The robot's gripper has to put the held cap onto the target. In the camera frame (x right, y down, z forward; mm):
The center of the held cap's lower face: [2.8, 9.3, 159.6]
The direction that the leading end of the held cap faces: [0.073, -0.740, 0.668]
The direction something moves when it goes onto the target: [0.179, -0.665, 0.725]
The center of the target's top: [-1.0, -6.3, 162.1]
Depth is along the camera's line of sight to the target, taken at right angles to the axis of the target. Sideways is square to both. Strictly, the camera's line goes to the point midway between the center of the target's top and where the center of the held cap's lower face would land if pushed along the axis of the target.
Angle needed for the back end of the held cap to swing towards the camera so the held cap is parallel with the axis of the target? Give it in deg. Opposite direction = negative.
4

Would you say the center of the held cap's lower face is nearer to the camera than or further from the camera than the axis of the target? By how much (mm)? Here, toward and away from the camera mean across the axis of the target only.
Further, 8.5 mm

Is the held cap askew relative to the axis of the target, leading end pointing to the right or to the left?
Left

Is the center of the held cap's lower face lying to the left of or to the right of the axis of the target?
Right
